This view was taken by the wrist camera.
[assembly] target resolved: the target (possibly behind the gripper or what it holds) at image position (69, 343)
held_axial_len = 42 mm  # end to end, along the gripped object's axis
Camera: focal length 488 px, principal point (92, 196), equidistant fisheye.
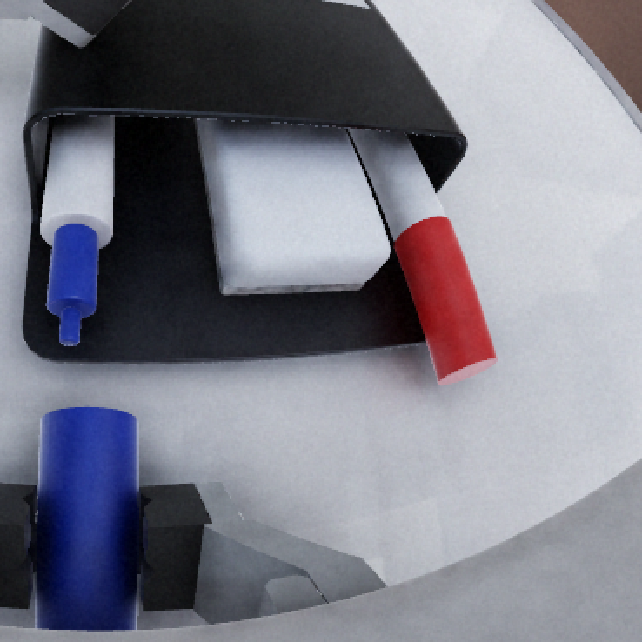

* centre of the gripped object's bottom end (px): (89, 423)
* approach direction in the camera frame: [0.02, -0.79, 0.62]
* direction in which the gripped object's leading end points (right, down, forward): [0.01, -0.70, 0.71]
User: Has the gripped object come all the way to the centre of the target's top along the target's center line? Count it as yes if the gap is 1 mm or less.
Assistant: no
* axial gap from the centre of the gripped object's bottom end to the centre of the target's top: 17.6 mm
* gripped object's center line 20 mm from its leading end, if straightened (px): (86, 524)
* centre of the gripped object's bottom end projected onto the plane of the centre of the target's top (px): (91, 340)
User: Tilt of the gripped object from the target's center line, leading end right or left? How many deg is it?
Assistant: 0°
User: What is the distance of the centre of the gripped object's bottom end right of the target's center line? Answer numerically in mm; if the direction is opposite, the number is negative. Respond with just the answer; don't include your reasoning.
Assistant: +4.6
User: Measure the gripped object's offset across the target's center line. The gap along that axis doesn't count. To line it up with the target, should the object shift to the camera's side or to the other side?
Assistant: the other side
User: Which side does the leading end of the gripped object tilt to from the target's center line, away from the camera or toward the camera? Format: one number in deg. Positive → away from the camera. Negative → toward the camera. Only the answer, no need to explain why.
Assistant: +7
